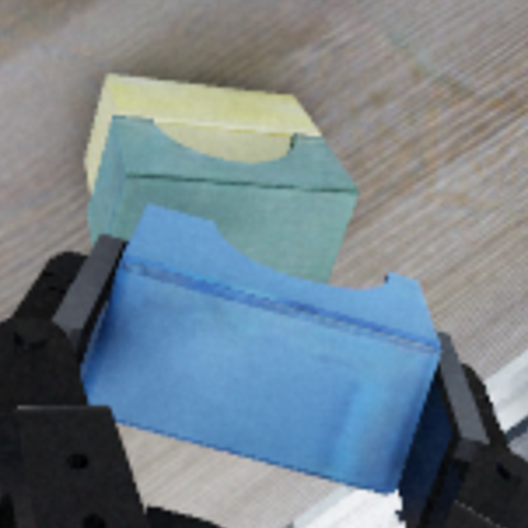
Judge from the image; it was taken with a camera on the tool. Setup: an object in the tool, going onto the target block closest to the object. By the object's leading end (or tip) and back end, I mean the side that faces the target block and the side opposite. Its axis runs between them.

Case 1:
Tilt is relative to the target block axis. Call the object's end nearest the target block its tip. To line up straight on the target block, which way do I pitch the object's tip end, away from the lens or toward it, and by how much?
Toward the lens, 20.3°
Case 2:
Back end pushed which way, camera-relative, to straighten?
Away from the camera.
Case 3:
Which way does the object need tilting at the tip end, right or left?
Left
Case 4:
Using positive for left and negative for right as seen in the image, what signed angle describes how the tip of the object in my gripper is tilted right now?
-10.0°
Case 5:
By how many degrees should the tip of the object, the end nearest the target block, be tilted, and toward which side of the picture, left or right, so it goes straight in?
10.0° to the left
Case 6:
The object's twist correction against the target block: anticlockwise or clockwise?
The twist correction is anticlockwise.
